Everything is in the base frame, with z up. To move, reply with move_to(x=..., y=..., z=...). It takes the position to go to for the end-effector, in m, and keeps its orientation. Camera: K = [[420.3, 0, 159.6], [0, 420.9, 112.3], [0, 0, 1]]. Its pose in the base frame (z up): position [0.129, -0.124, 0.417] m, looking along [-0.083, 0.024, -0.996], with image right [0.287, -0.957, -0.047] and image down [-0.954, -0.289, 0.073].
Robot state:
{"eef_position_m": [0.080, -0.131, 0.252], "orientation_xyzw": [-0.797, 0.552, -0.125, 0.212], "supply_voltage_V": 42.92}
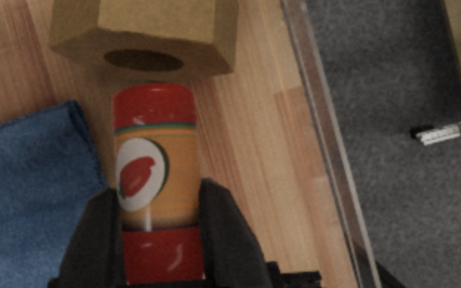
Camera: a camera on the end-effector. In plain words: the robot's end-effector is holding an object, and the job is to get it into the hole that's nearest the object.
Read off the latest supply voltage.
42.92 V
